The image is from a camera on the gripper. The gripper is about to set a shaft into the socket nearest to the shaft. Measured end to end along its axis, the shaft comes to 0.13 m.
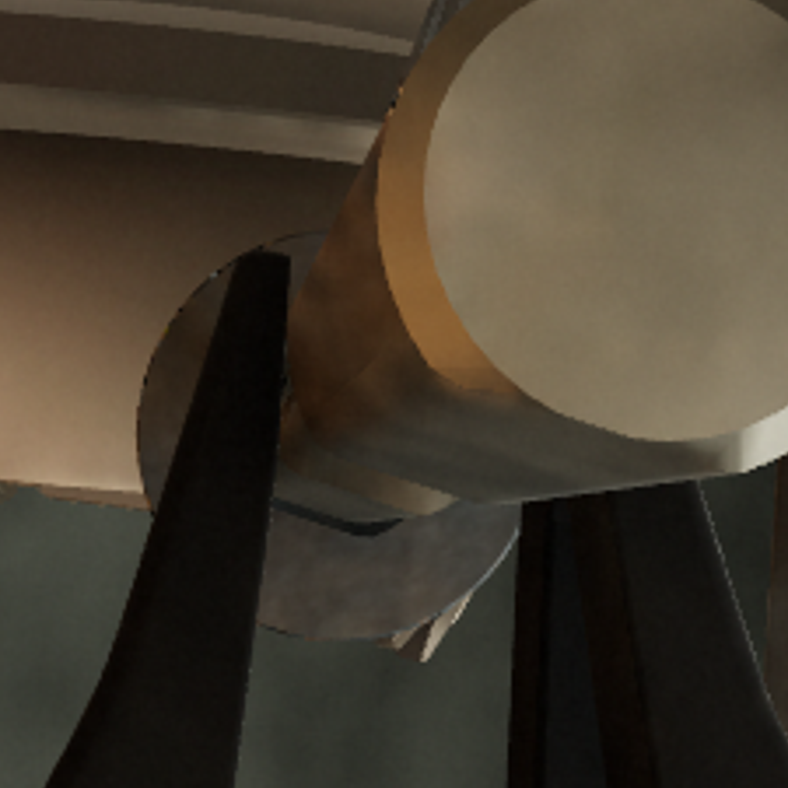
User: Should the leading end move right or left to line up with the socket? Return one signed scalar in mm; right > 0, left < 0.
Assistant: 0
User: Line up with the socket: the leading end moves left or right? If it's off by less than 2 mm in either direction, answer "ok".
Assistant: ok
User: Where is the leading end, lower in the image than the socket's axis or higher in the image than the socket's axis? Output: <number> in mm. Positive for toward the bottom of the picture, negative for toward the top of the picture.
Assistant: 0
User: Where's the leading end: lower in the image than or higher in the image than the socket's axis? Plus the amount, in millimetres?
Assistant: 0 mm
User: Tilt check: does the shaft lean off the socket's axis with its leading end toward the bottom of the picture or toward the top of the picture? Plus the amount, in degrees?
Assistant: 7° down
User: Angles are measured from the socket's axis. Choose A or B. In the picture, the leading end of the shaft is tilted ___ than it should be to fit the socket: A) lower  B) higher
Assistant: A
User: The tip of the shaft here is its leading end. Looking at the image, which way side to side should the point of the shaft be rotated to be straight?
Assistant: Right
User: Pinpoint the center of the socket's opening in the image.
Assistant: (338, 433)
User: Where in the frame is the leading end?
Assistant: (333, 431)
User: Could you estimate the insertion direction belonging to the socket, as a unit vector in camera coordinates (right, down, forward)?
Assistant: [0.03, 0.11, 0.99]
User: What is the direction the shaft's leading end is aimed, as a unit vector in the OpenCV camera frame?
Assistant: [-0.13, 0.23, 0.96]
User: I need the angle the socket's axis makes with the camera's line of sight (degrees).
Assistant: 5
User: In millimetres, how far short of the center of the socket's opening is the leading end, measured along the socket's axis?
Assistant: Unclear when looking along the axis: about 0 to 19 mm. A look from the side would settle it.
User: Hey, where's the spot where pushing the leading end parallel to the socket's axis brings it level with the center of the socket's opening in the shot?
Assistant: (334, 430)
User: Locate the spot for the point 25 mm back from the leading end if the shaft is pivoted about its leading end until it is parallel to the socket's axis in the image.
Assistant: (311, 447)
